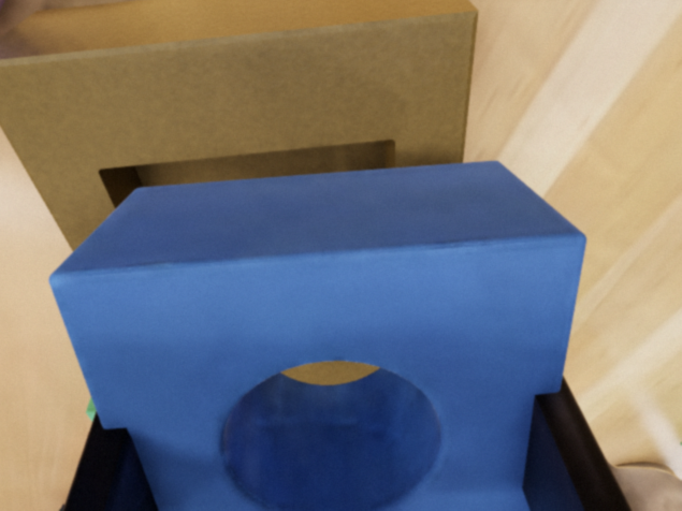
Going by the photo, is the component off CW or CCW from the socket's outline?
It's off 2° CW.
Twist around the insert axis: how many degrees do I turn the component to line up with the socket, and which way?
2°, counterclockwise
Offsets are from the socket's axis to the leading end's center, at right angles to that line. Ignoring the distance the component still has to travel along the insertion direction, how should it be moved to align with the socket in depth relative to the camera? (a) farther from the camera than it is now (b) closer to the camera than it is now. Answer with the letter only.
a
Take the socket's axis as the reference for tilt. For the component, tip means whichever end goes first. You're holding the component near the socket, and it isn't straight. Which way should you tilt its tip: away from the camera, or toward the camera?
toward
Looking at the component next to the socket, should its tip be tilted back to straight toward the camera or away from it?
Its tip should be tilted back toward the camera.
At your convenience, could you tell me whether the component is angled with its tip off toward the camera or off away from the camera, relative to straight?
Away
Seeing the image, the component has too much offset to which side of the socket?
The right
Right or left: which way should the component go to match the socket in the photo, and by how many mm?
Left, 15.9 mm
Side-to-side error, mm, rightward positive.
15.9 mm
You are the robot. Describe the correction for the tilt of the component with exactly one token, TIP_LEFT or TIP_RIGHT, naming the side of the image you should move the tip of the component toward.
TIP_LEFT
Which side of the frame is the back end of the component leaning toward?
Left
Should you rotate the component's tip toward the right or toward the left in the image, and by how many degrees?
Toward the left, 2°
